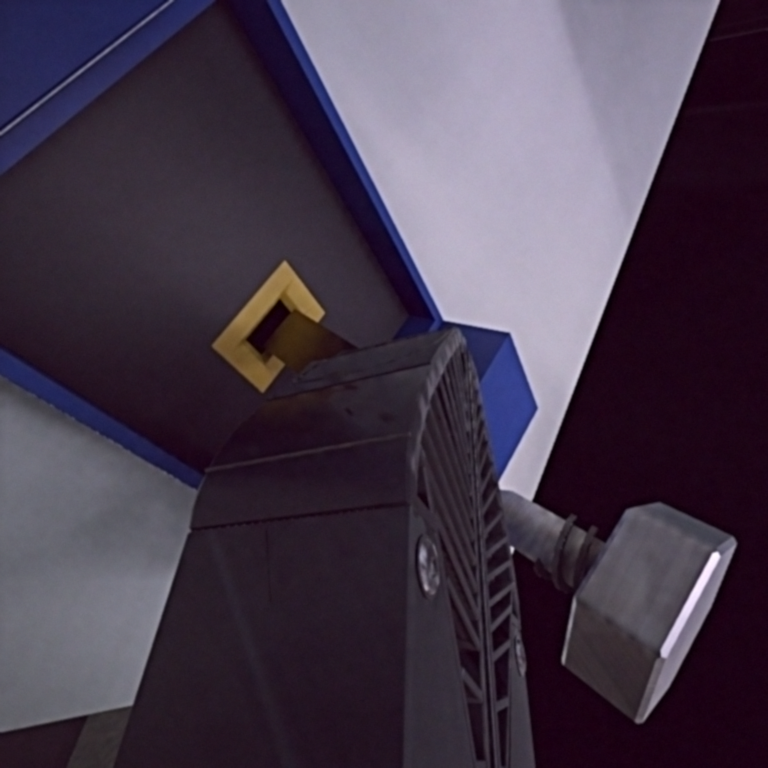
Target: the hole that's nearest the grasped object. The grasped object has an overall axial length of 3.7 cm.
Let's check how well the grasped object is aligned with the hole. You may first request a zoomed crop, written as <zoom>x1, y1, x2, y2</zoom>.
<zoom>230, 240, 380, 390</zoom>
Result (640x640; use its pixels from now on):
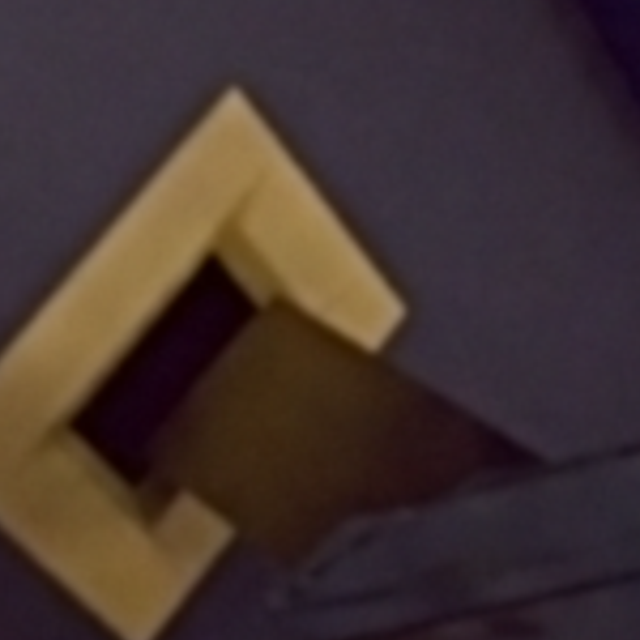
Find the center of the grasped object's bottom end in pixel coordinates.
(233, 395)
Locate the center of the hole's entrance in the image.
(187, 375)
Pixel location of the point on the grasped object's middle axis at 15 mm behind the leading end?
(376, 494)
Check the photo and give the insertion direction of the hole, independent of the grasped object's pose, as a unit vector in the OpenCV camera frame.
[-0.73, -0.24, 0.64]
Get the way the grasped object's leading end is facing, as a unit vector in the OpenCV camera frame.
[-0.62, -0.40, 0.68]
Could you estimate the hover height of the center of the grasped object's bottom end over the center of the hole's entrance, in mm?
1.4 mm
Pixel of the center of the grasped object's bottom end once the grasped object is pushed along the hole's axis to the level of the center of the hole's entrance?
(217, 390)
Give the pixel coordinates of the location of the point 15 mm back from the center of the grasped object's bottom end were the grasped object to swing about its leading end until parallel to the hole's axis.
(411, 445)
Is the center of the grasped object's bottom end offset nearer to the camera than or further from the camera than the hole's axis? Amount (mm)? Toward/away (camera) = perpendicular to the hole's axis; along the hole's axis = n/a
Further, 2.1 mm
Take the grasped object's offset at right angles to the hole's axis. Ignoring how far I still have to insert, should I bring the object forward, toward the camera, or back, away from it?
I should bring it forward.
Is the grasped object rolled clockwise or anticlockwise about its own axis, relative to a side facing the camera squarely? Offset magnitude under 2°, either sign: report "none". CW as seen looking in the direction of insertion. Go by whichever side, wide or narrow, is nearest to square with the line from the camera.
Clockwise
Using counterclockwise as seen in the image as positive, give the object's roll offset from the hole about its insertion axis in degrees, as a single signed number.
6
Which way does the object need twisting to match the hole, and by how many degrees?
Clockwise, 6°
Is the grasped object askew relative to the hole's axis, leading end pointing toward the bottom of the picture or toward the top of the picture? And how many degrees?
Up, 11°
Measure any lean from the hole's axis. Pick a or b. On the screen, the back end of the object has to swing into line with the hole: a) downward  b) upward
b
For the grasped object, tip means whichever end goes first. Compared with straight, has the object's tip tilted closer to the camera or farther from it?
Farther from the camera.
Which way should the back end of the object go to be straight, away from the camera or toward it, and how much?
Away from the camera, 4 degrees.
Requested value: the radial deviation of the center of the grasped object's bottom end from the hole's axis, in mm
2.2 mm
